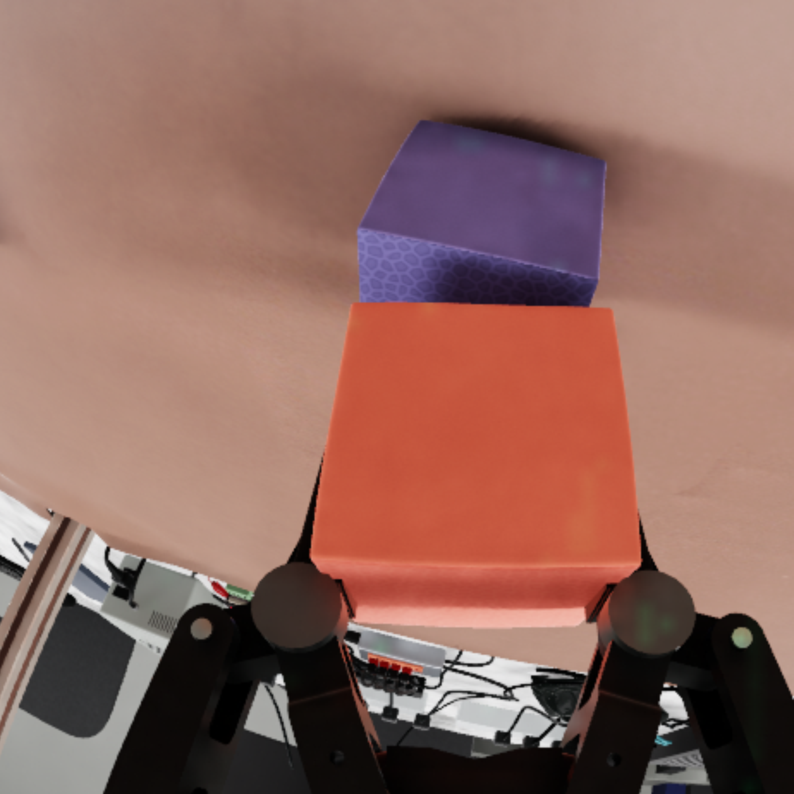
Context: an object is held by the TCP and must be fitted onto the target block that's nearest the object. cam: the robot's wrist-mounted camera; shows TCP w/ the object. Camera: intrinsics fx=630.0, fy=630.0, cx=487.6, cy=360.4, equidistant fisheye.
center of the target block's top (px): (463, 337)
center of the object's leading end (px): (475, 375)
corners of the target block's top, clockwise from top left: (355, 227), (600, 280), (550, 425), (360, 382)
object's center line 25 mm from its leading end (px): (474, 461)
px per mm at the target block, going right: 3.7
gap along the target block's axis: 9.7 mm
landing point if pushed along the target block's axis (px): (482, 348)
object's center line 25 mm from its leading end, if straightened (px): (454, 453)
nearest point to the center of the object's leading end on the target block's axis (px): (455, 364)
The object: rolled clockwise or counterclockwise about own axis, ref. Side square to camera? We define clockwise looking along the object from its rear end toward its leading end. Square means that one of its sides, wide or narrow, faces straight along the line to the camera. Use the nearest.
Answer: clockwise
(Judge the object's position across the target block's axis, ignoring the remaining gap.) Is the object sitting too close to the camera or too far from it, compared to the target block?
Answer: Too far
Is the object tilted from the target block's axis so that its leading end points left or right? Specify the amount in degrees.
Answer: 12° left
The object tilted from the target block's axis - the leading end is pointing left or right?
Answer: left
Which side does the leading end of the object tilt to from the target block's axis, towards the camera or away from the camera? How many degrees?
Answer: 5° towards
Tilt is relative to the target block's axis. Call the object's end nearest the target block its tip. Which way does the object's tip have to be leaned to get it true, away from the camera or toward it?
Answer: Away
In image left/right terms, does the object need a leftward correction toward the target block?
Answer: Yes
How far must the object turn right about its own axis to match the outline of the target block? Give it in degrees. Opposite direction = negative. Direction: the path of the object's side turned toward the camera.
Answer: 3
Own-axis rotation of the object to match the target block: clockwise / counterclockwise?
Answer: clockwise
